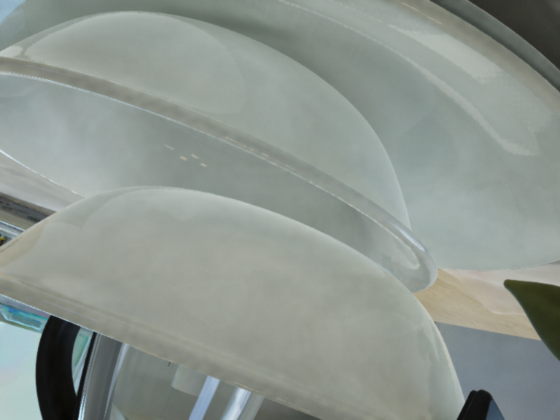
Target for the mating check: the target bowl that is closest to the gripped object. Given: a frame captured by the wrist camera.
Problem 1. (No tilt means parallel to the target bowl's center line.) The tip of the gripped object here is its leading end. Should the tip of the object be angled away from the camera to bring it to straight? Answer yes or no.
no
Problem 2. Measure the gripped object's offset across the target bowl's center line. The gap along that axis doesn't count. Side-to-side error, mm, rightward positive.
24.0 mm
